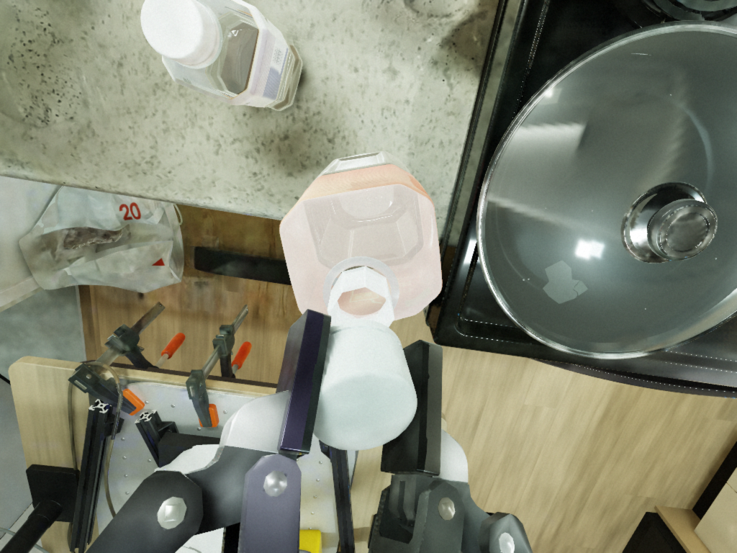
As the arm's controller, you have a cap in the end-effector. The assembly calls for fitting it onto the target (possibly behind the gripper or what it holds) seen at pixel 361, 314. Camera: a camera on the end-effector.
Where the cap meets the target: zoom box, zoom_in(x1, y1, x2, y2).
zoom_in(260, 230, 490, 460)
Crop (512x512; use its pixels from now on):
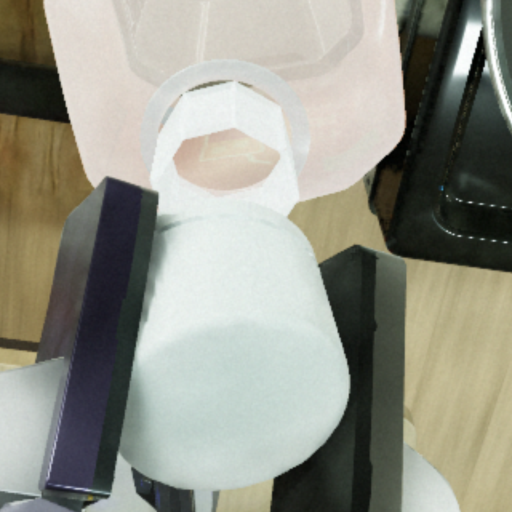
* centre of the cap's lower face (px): (209, 287)
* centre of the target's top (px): (225, 188)
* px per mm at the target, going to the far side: 5.1
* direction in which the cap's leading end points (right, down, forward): [-0.15, -0.46, 0.87]
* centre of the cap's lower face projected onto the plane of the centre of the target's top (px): (214, 189)
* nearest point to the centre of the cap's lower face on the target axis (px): (223, 287)
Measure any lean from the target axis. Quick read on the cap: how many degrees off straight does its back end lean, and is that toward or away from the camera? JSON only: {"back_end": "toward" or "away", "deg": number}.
{"back_end": "away", "deg": 6}
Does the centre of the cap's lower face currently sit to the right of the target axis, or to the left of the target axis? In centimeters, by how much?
left, 0.20 cm
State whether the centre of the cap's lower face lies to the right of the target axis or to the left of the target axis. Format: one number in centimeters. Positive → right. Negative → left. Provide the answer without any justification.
-0.20
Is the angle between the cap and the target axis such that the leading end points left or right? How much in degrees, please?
left, 9°
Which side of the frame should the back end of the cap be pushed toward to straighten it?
Left
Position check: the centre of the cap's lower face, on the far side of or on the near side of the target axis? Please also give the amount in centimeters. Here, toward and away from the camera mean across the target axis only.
far side, 0.02 cm
